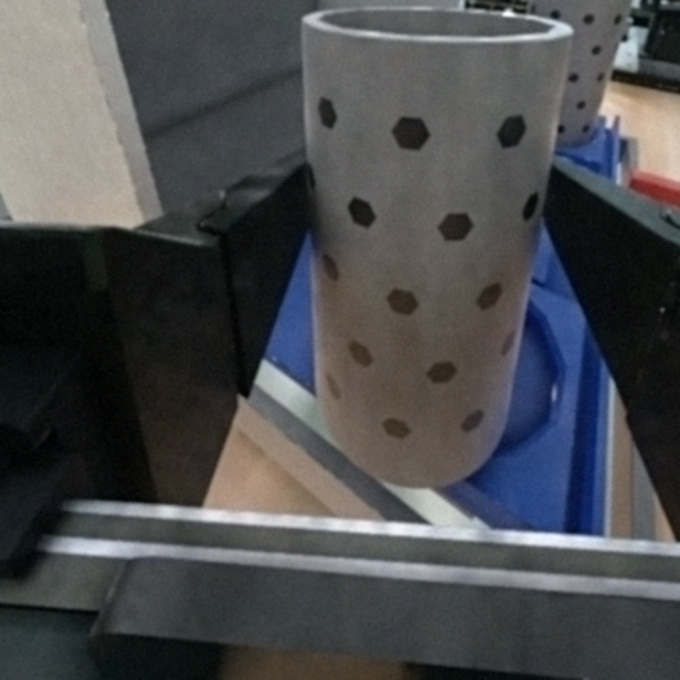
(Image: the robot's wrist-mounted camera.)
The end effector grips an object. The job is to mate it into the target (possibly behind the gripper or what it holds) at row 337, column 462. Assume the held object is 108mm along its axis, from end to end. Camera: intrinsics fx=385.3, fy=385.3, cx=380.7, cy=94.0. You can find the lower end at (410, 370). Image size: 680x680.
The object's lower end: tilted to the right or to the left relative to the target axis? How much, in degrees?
Right, 2°
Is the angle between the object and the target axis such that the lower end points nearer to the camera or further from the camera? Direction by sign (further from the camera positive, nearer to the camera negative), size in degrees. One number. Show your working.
If it were straight, the object would be seen about 30° from end-on
It's seen about 37° from end-on
Its back end leans 37 - 30 = 7° further from the camera, so its lower end points nearer to the camera
Answer: -7
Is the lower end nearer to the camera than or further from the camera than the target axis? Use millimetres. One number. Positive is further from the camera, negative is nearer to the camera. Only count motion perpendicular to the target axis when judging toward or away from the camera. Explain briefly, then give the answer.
Lower end at (410, 370), target at (462, 337)
Gap along the axis ≈ 5.6 mm
Pushed straight in, it lands at (409, 381)
Its miss has a component of 57.8 px nearer to the camera
Scale that way ≈ 3.02 px/mm
Offset = 57.8 / 3.02 = 19.1 mm
Answer: -19.1
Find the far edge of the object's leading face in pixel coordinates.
(426, 298)
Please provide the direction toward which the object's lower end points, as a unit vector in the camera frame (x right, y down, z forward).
[-0.02, 0.95, 0.30]
